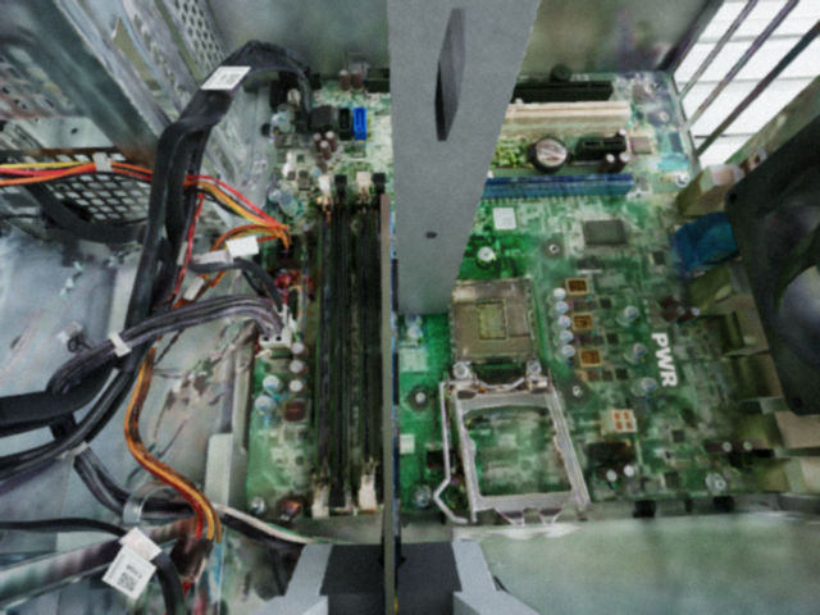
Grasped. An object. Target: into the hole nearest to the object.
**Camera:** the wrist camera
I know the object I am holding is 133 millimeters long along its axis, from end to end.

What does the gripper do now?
Swing the object's tail end 3 degrees right and 19 degrees towards the camera, pivoting on its leading end. Shift the object 12.4 mm right and 1.9 mm away from the camera. Then slide it straight in.
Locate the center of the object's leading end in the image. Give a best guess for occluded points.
(388, 215)
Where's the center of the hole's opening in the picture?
(448, 86)
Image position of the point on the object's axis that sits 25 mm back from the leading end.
(389, 360)
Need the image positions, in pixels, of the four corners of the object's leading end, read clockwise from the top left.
(380, 194), (390, 193), (393, 229), (386, 229)
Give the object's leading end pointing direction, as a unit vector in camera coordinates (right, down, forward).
[-0.01, -1.00, -0.02]
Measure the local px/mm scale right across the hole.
5.2
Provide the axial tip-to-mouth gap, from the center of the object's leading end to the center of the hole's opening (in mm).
28.5
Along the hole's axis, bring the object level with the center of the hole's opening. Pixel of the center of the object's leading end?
(384, 84)
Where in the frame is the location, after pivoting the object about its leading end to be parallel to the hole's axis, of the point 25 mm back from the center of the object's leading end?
(392, 358)
